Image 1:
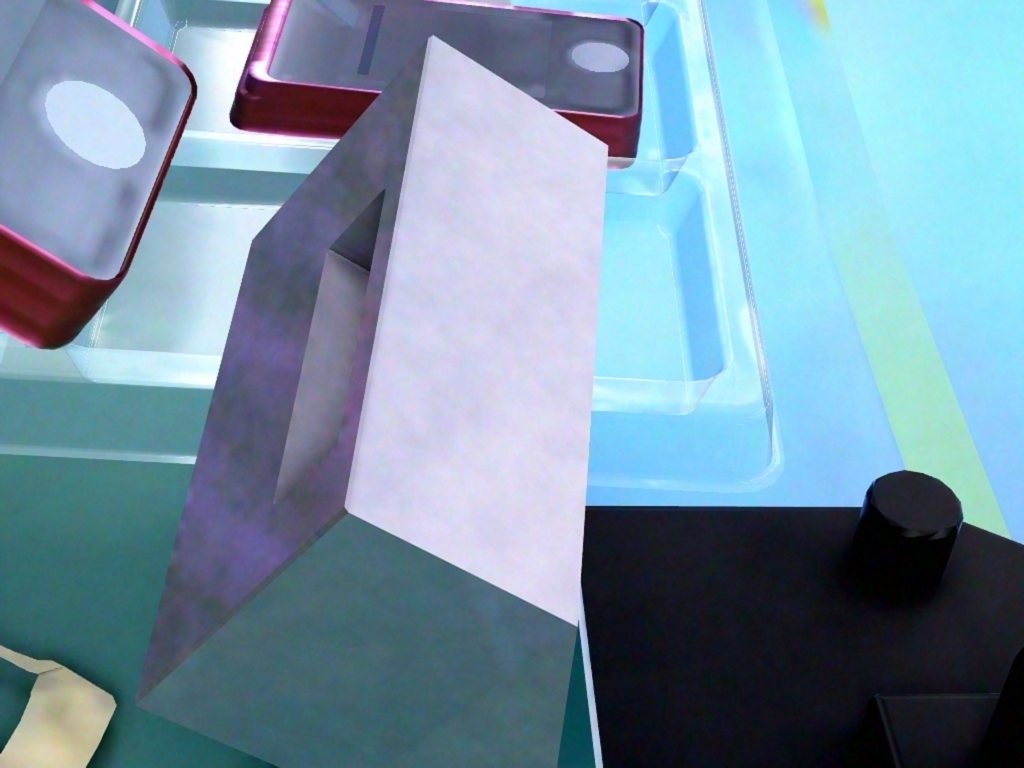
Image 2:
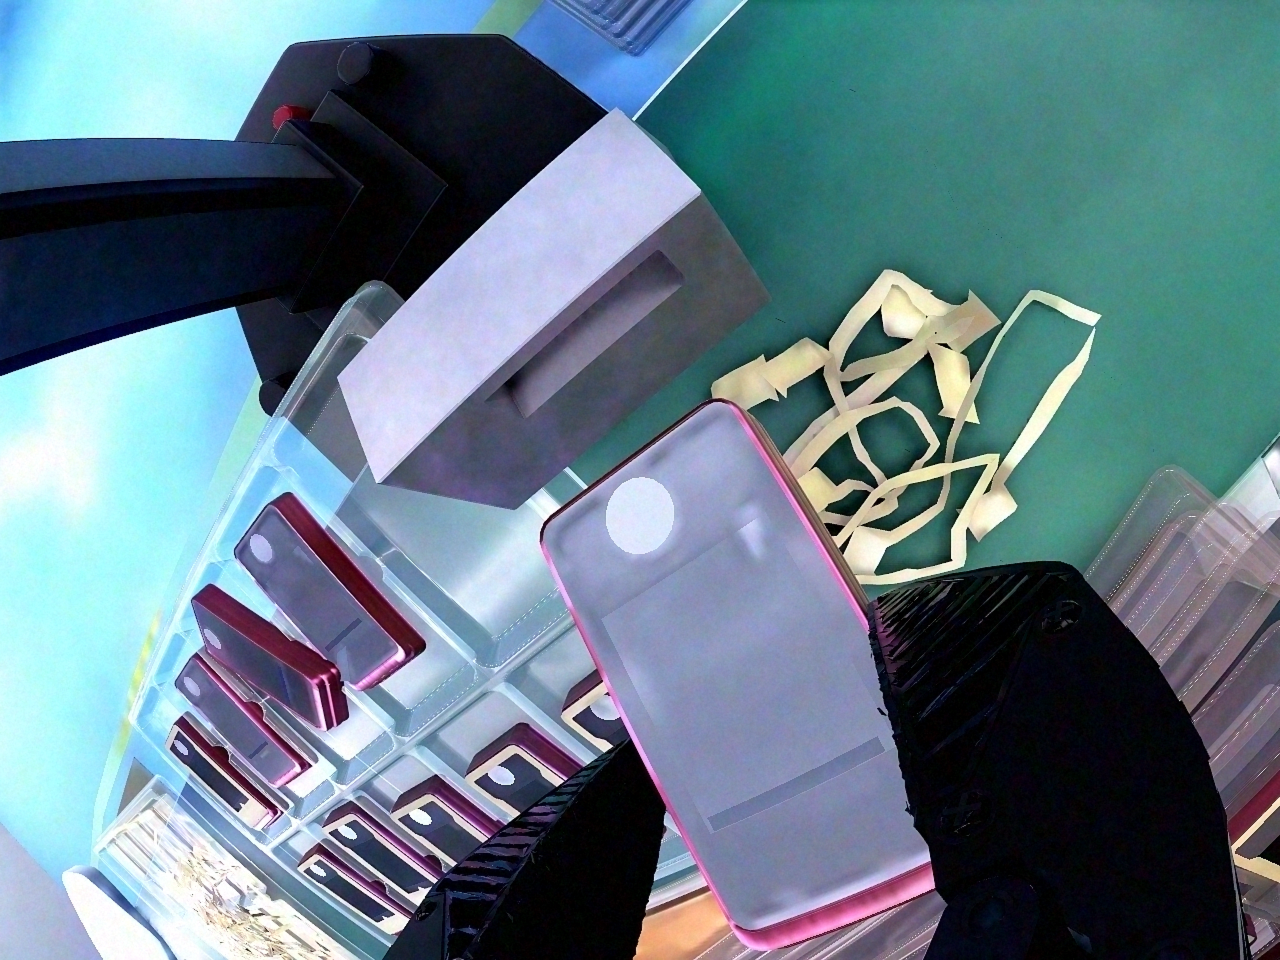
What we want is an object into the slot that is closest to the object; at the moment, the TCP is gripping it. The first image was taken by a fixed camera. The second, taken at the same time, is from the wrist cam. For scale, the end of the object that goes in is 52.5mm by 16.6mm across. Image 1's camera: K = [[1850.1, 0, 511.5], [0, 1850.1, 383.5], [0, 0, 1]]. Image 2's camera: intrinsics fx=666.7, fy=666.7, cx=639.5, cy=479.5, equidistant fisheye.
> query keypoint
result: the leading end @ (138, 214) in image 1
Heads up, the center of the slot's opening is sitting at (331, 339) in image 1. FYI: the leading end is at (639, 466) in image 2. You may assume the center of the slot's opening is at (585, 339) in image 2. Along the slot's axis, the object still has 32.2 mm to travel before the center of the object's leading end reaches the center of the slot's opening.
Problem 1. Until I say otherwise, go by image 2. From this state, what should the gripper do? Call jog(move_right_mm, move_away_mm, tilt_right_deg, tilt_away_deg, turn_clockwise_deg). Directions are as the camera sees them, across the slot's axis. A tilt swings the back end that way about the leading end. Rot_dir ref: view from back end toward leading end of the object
jog(5.4, -3.7, 4, 0, 2)
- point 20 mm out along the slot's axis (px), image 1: (213, 275)
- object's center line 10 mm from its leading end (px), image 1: (77, 176)
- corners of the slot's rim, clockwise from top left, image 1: (386, 185), (337, 445), (271, 508), (327, 249)
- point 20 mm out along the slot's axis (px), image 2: (628, 403)
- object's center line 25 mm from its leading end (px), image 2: (693, 567)
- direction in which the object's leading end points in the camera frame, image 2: [-0.44, -0.82, 0.37]
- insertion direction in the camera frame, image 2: [-0.50, -0.79, 0.36]
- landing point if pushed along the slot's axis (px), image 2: (571, 359)
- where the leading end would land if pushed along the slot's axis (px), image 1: (329, 318)
